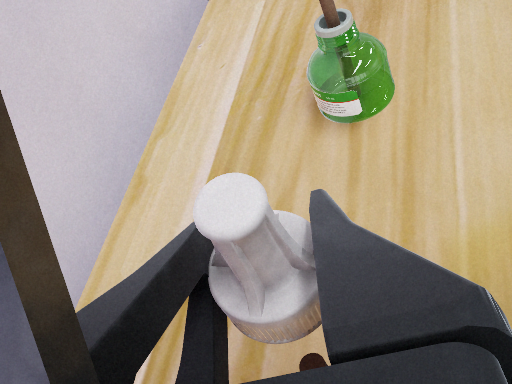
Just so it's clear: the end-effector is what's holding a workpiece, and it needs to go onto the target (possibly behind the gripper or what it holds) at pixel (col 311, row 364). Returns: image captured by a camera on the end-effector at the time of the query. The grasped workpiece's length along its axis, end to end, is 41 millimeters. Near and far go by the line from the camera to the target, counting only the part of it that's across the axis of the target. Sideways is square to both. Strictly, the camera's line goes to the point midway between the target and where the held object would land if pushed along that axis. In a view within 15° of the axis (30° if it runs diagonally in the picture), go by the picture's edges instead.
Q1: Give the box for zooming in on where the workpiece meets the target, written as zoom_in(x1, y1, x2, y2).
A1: zoom_in(210, 154, 440, 384)
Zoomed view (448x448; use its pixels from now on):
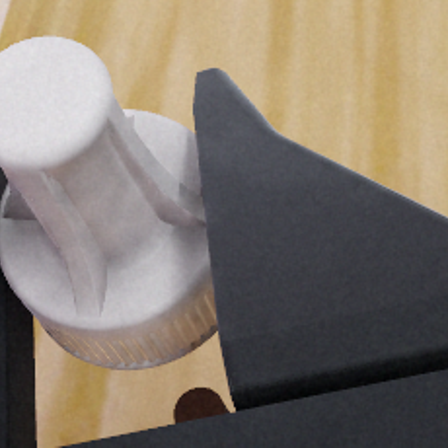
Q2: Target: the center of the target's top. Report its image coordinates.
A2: (198, 410)
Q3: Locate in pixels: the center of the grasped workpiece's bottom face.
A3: (136, 257)
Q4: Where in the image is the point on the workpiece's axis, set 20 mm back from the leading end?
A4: (92, 188)
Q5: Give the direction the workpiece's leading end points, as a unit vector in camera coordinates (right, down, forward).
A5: [0.28, 0.53, 0.80]
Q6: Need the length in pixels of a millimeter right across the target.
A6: 7.4
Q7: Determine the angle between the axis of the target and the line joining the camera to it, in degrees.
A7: 30
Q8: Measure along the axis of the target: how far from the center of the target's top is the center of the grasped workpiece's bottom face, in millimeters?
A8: 23.5 mm
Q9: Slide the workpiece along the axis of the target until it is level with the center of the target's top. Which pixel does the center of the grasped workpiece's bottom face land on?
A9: (190, 344)
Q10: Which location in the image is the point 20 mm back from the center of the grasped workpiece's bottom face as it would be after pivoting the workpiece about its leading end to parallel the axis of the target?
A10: (80, 166)
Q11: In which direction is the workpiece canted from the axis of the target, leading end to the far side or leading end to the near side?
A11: far side
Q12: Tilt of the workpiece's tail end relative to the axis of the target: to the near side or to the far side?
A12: near side
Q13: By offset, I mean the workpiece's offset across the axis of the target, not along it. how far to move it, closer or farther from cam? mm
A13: closer, 9.3 mm
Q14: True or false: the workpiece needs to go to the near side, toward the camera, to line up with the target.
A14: True
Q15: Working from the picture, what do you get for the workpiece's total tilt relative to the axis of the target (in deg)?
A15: 11
